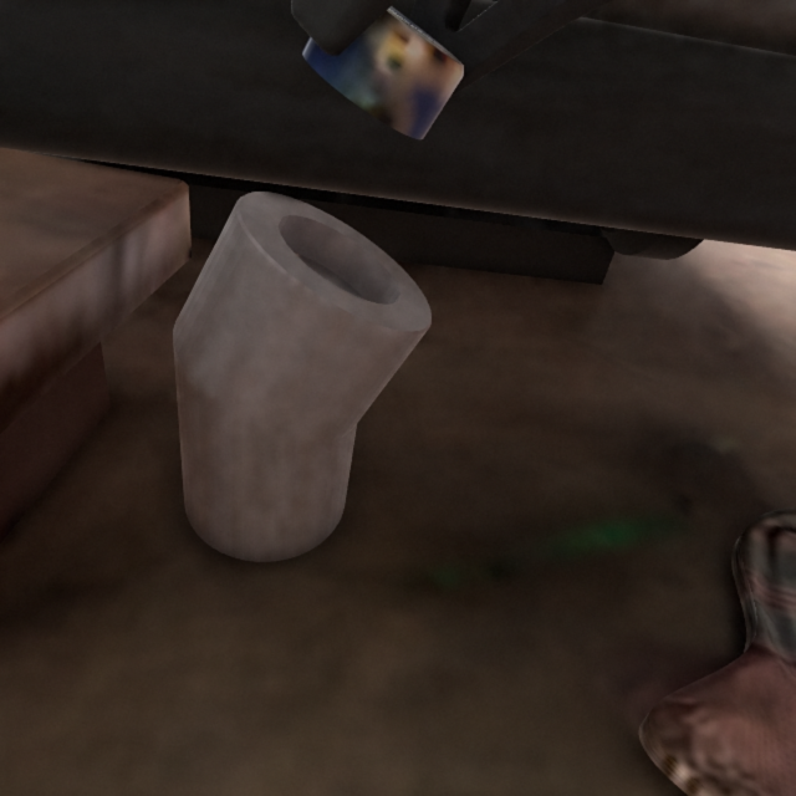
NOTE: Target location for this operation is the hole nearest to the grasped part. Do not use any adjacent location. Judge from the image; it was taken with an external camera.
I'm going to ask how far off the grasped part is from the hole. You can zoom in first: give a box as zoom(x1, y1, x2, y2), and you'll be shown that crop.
zoom(0, 0, 480, 480)
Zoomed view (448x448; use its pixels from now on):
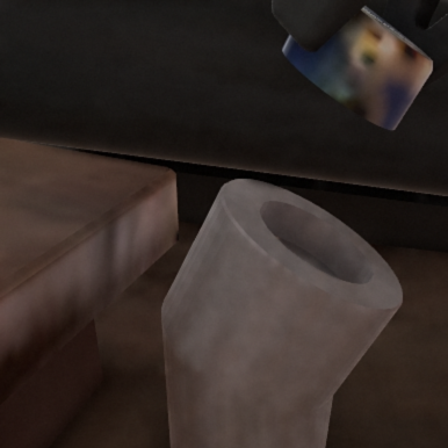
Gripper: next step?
Swing the grasped part's back end 2 degrees to the far side, pivoting on its leading end. Shift the grasped part 13 mm right and 11 mm to the near side. Then guide it straight in.
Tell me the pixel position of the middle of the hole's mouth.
[318, 241]
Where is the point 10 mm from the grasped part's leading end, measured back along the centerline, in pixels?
[364, 47]
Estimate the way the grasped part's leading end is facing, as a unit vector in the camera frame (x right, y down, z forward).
[-0.55, 0.69, 0.48]
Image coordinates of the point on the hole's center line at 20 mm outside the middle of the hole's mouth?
[364, 168]
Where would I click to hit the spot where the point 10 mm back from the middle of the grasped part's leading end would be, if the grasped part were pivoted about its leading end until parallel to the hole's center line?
[364, 47]
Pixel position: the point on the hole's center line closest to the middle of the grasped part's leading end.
[388, 131]
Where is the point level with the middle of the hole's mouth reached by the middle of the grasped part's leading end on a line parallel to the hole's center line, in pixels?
[279, 197]
